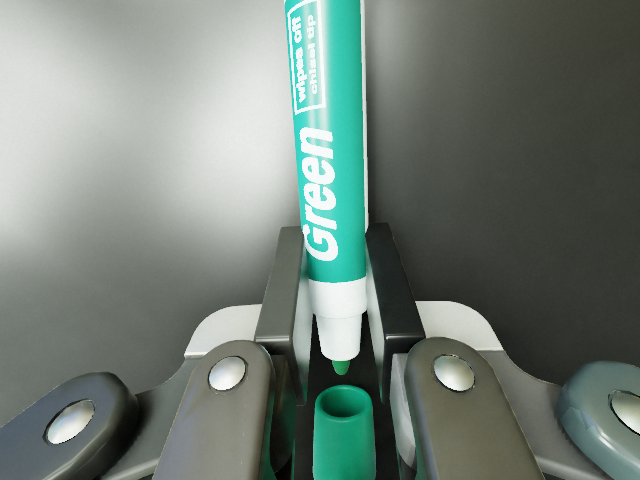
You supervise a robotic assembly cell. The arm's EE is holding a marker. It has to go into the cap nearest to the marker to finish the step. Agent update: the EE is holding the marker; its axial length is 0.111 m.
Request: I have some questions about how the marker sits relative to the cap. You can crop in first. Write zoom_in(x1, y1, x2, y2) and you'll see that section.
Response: zoom_in(220, 250, 450, 480)
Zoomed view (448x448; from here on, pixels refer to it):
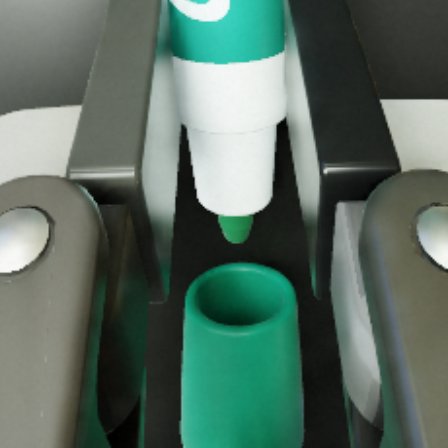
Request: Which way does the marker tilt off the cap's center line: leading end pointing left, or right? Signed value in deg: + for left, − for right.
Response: 1.2
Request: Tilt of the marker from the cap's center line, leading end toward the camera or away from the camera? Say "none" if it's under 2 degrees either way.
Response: Away
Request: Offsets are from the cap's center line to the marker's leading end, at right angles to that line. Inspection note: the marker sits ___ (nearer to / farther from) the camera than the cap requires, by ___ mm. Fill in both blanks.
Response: Farther from, 3.0 mm
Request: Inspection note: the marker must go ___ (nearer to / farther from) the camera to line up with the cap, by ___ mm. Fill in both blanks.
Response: Nearer to, 3.0 mm
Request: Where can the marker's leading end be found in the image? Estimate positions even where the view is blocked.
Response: (236, 237)
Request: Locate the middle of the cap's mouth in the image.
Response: (239, 294)
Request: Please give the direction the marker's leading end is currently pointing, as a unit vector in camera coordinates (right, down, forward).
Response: [0.06, 0.98, 0.19]
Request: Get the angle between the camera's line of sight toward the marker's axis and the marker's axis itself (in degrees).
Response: 54.1 degrees
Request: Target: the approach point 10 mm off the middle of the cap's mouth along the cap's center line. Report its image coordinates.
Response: (235, 230)
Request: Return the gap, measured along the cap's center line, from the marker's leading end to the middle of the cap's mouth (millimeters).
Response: 7.0 mm
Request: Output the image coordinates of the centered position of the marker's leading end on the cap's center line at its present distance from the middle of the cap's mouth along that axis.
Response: (236, 249)
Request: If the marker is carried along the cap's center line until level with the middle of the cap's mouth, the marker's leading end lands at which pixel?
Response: (239, 281)
